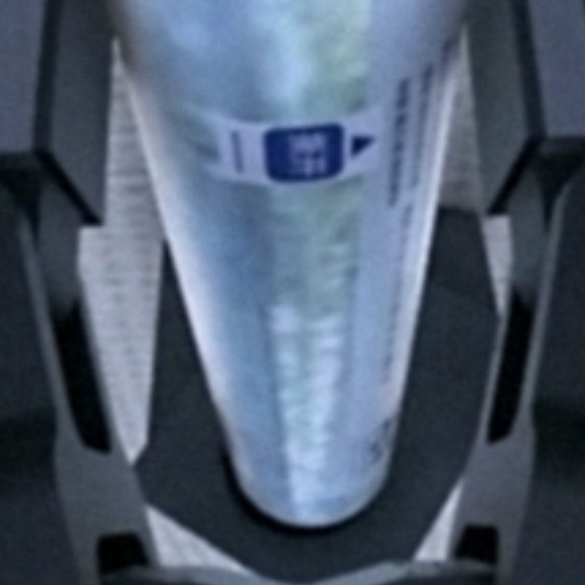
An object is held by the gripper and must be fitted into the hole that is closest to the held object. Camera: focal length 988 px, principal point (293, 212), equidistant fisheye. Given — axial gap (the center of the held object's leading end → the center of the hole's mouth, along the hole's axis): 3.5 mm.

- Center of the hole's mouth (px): (301, 454)
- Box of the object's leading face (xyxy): [232, 379, 389, 527]
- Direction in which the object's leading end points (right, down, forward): [0.03, 0.53, 0.85]
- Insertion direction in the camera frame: [0.01, 0.39, 0.92]
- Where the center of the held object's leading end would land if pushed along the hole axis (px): (311, 453)
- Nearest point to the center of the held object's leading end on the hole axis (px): (301, 451)
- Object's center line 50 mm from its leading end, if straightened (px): (314, 409)
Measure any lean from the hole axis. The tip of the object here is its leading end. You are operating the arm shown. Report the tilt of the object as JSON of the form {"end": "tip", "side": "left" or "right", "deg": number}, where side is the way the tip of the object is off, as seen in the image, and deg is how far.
{"end": "tip", "side": "right", "deg": 2}
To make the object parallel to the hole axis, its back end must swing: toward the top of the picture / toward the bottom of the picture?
Down
